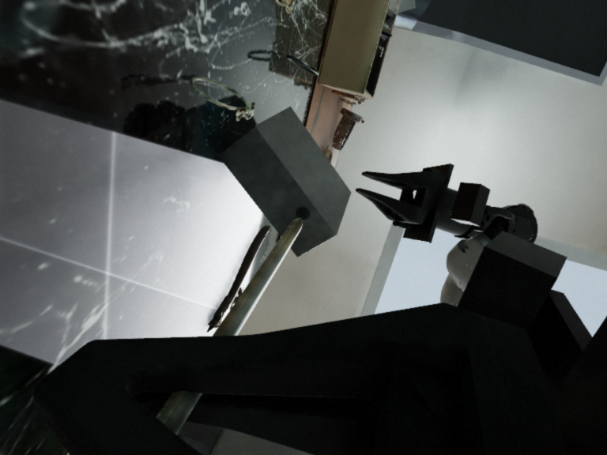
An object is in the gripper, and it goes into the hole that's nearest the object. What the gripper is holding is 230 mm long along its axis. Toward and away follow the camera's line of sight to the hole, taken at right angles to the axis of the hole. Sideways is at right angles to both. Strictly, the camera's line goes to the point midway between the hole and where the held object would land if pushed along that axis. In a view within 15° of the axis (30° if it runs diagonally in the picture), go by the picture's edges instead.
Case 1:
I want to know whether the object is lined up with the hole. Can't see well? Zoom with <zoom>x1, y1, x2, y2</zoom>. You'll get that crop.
<zoom>250, 170, 350, 270</zoom>
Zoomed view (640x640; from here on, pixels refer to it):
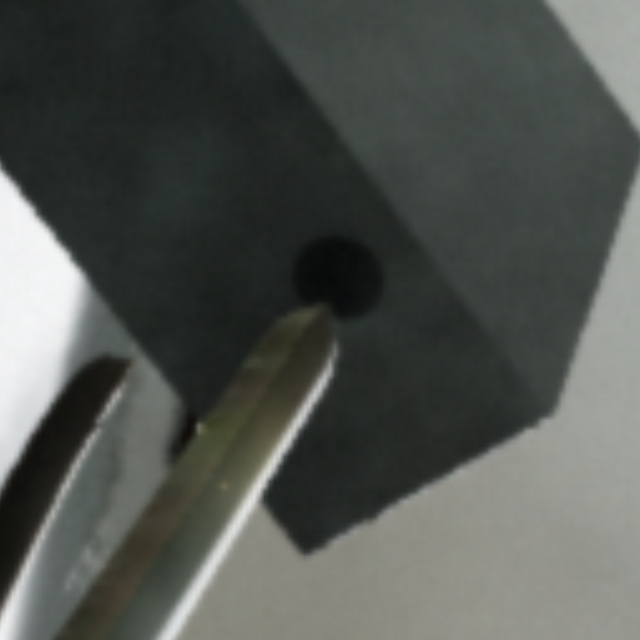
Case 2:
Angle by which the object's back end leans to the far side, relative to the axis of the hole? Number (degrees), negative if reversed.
-3
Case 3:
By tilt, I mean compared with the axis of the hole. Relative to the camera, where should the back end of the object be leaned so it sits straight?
Away from the camera
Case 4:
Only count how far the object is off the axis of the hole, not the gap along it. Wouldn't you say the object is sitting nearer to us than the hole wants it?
No
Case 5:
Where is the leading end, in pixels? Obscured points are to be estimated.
(325, 310)
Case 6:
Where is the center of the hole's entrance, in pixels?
(338, 278)
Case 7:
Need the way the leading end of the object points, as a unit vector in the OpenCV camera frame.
[0.21, -0.37, 0.90]
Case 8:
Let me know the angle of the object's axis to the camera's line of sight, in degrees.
24
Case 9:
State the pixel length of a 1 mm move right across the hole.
14.7
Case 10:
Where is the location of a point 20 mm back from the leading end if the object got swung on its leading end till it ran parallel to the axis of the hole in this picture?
(248, 441)
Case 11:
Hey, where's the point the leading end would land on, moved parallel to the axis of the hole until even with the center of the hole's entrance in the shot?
(331, 299)
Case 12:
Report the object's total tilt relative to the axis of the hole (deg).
3
